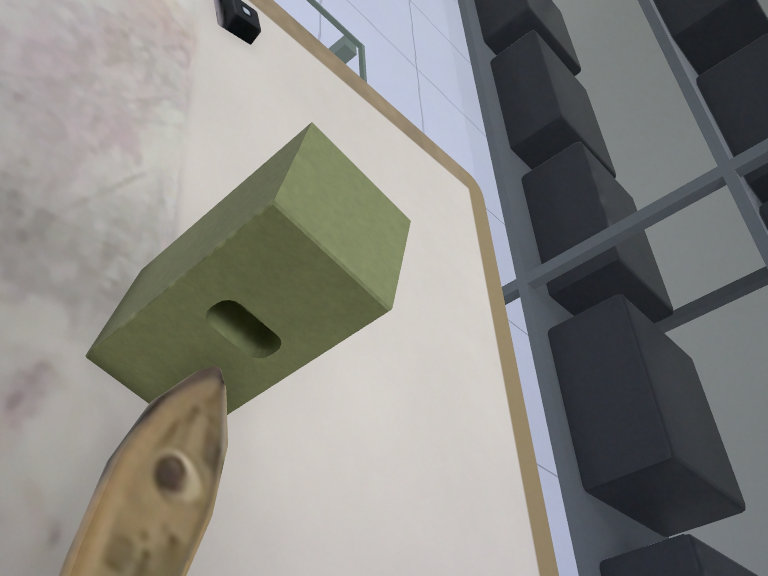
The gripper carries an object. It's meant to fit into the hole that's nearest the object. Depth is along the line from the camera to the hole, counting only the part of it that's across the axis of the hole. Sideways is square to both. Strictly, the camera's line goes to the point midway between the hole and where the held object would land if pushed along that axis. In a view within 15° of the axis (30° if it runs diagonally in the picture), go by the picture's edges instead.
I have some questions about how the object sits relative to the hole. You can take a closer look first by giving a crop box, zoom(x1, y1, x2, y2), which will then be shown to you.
zoom(30, 196, 410, 576)
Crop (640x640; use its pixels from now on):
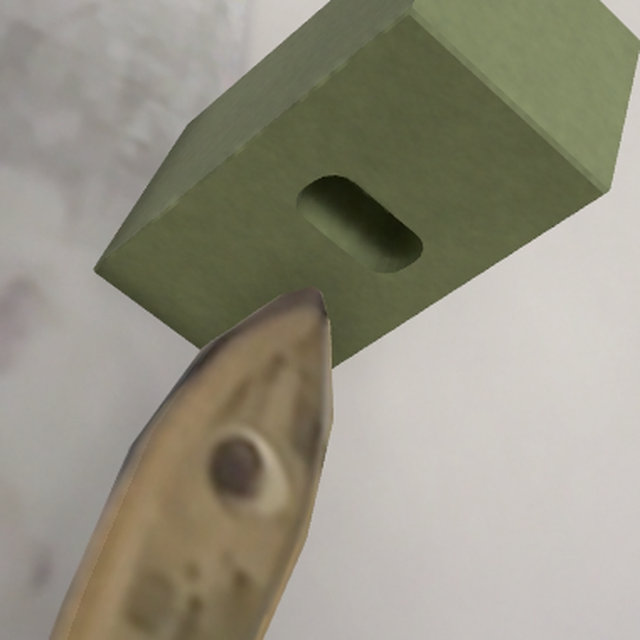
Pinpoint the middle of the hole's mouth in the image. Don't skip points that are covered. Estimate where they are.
(359, 225)
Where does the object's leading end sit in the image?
(308, 295)
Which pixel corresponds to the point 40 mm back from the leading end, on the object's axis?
(207, 534)
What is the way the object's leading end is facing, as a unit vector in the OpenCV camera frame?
[0.10, -0.58, 0.81]
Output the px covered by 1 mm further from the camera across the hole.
5.2
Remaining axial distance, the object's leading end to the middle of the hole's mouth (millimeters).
11.0 mm
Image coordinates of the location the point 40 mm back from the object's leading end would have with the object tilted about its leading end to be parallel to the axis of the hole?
(196, 543)
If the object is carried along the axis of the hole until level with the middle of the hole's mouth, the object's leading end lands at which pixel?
(332, 241)
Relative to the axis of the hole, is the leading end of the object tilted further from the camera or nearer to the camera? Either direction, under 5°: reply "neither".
neither
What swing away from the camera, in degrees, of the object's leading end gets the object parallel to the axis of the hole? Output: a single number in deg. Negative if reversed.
-3
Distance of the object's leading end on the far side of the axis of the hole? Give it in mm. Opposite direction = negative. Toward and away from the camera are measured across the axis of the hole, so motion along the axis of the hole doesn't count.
5.0
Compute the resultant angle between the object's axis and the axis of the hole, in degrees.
3°
